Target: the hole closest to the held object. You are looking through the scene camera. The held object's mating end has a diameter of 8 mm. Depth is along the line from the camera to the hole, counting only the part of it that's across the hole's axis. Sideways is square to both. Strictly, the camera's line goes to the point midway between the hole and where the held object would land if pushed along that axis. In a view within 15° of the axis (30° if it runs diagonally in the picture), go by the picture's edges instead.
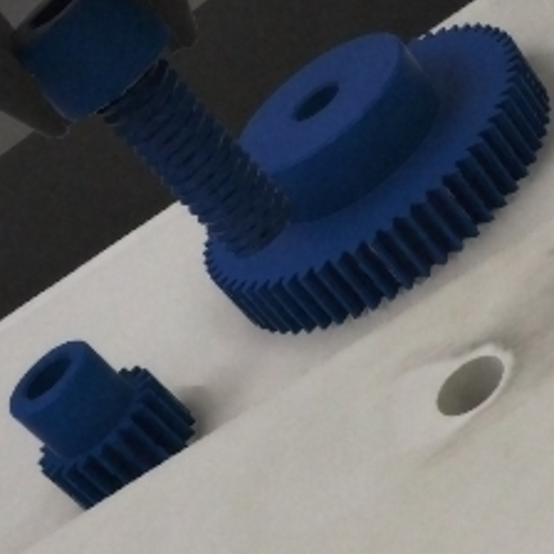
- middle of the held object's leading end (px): (262, 229)
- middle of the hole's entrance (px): (469, 384)
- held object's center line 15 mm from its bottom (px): (157, 115)
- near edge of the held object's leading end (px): (271, 242)
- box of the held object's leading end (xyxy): [229, 200, 294, 259]
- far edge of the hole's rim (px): (455, 369)
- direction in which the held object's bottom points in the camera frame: [0.54, 0.63, 0.55]
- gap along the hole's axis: 32 mm
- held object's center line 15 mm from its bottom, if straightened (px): (160, 114)
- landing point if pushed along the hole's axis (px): (441, 433)
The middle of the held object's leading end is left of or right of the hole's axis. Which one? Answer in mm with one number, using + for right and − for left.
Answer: -6
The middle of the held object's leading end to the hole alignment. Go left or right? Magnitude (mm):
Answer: right, 6 mm
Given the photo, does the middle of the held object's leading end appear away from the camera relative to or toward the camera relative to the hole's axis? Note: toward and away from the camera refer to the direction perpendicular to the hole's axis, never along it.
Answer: toward
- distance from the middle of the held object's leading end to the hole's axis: 7 mm
